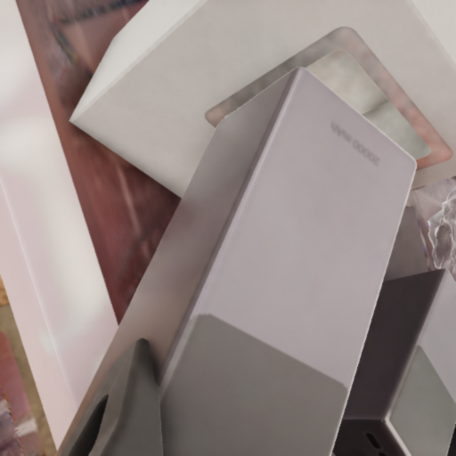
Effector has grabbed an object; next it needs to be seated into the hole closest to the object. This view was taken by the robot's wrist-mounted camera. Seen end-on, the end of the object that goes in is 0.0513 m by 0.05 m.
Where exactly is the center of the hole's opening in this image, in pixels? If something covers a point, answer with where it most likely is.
[324, 135]
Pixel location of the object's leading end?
[312, 138]
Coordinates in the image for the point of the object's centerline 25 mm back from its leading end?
[287, 200]
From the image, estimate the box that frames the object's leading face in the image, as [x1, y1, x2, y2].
[220, 60, 420, 191]
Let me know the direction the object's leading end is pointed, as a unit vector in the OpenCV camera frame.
[0.38, -0.86, 0.34]
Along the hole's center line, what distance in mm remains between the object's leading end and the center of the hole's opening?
10.6 mm
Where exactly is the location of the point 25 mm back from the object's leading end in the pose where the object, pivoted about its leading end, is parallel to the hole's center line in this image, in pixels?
[301, 198]
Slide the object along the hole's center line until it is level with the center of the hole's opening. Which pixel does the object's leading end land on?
[316, 115]
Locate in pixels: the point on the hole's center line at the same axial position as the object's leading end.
[320, 157]
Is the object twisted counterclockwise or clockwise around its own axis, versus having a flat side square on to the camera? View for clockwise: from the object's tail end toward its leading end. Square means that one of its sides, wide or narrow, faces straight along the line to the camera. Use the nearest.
clockwise
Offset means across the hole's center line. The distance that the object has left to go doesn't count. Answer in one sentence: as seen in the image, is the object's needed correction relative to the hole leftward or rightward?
Its needed correction is rightward.
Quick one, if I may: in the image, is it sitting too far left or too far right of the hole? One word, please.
left
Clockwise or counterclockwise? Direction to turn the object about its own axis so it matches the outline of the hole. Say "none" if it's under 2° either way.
clockwise
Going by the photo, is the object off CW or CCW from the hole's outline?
It's off 10° CCW.
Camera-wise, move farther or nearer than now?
Farther
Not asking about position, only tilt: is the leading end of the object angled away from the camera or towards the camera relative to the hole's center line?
towards
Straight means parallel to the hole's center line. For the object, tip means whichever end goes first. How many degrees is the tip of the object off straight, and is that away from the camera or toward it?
8°, toward the camera
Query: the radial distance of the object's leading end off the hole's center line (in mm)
10.2
